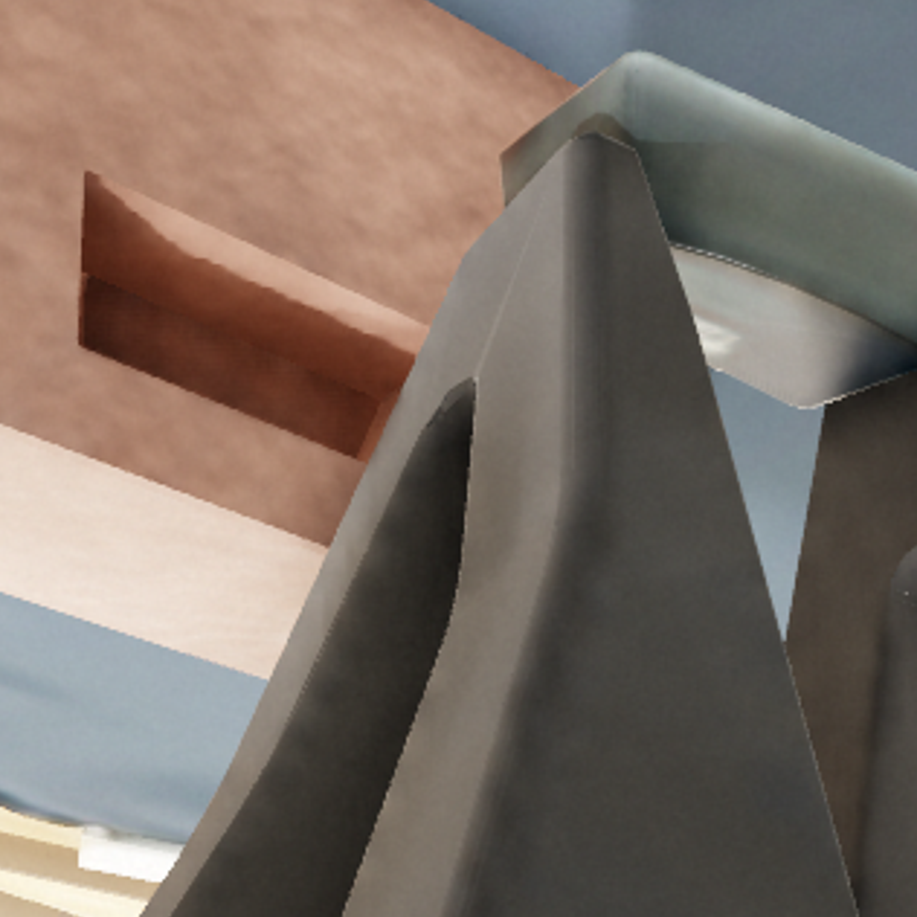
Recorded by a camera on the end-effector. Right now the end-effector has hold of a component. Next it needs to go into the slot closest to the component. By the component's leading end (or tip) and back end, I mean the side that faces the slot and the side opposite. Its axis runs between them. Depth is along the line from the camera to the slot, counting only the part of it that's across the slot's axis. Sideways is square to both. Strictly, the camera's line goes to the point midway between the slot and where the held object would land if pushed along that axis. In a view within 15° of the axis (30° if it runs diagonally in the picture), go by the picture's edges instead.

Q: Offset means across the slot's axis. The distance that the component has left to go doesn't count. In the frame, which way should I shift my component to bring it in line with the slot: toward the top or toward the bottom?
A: top
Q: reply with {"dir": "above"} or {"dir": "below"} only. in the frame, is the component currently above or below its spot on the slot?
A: {"dir": "below"}
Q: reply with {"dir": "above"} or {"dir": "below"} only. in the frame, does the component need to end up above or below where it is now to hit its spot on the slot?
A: {"dir": "above"}
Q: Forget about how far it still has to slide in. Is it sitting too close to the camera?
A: No
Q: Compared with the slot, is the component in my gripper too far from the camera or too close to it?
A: It's too far from the camera.
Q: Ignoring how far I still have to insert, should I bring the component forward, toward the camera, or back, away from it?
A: I should bring it forward.
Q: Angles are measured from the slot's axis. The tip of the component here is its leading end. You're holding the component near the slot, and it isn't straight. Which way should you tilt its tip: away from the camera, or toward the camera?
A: toward
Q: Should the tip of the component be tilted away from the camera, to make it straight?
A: No
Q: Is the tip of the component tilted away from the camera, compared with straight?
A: Yes
